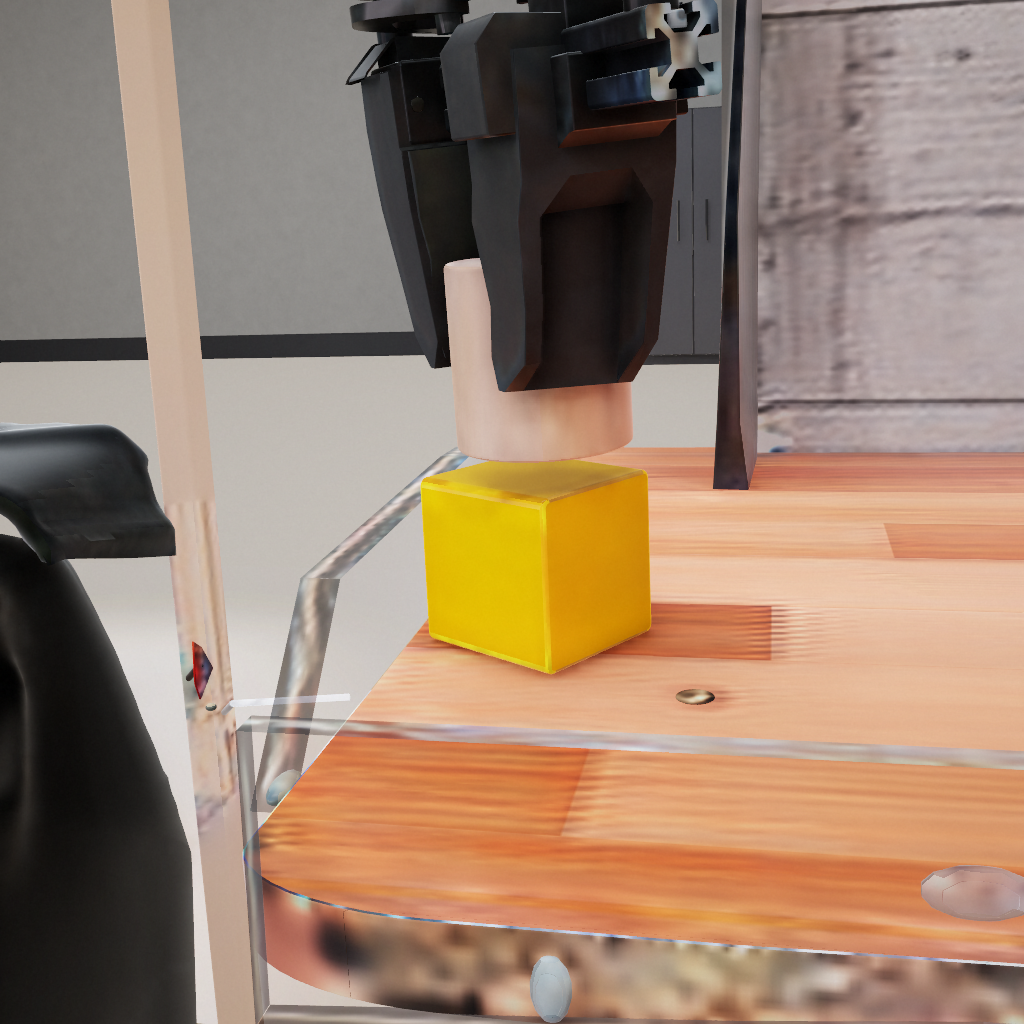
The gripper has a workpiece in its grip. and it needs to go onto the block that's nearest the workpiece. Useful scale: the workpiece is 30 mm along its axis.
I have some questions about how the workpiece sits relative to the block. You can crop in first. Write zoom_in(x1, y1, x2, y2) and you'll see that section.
zoom_in(340, 250, 770, 680)
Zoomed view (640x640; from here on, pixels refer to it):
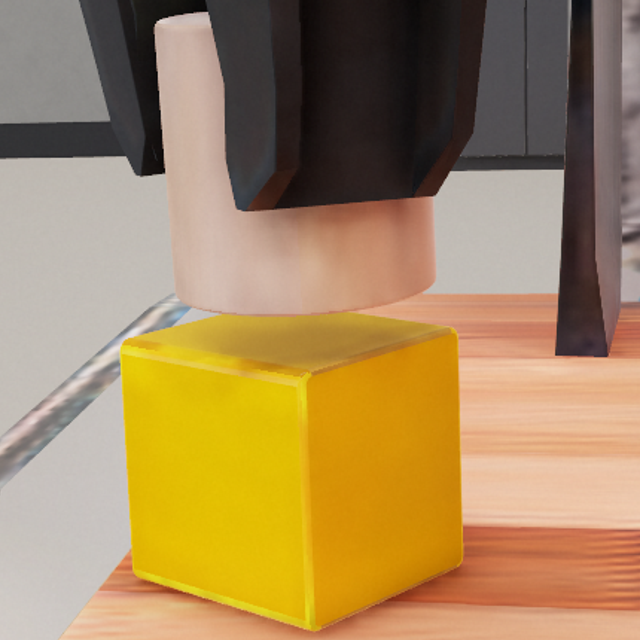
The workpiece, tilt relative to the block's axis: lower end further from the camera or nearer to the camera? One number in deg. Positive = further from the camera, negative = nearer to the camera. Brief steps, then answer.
Lower end at (305, 287)
10 mm back along its center line: (300, 198)
If it were straight, that would be at (302, 198)
The difference has a component of 0.2 px nearer to the camera
At about 1.34 px/mm, that's 0.2 / 1.34 = 0.1 mm
Its top leans asin(0.1 / 10) = 1° that way, so its lower end points further from the camera
=> 1
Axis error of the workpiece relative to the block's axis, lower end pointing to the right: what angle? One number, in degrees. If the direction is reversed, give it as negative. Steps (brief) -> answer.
Lower end at (305, 287)
10 mm back along its center line: (300, 198)
If it were straight, that would be at (302, 198)
The difference has a component of 1.9 px to the left
At about 9.14 px/mm, that's 1.9 / 9.14 = 0.2 mm
Its top leans asin(0.2 / 10) = 1° that way, so its lower end points to the right
=> 1
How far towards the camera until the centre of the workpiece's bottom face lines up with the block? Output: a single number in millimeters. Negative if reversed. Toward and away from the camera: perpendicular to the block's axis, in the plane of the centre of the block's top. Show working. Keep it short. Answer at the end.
Lower end at (305, 287), block at (288, 332)
Gap along the axis ≈ 7.0 mm
Pushed straight on, it lands at (307, 349)
Its miss has a component of 18.0 px nearer to the camera
Scale that way ≈ 1.95 px/mm
Offset = 18.0 / 1.95 = 9.2 mm
=> -9.2
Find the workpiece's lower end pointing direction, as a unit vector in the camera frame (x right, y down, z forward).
[0.06, 0.96, 0.27]
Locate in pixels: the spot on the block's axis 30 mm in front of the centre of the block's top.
(278, 72)
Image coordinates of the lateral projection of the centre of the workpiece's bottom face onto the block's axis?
(286, 272)
